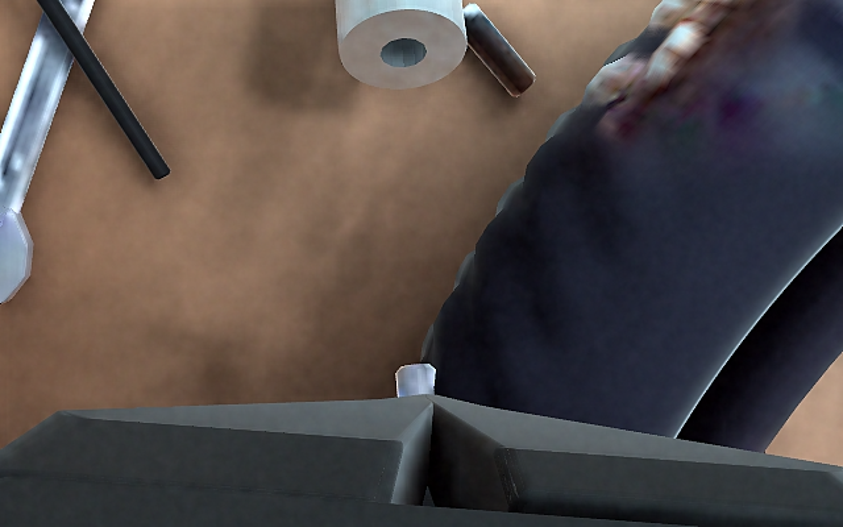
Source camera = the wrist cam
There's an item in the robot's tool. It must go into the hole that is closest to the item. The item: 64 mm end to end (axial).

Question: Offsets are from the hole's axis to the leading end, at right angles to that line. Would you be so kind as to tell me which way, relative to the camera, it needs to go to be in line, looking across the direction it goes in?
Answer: Toward the camera

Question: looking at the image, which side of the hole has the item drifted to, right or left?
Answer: left

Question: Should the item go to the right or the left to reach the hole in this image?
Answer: The right

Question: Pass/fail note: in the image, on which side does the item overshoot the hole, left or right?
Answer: Left
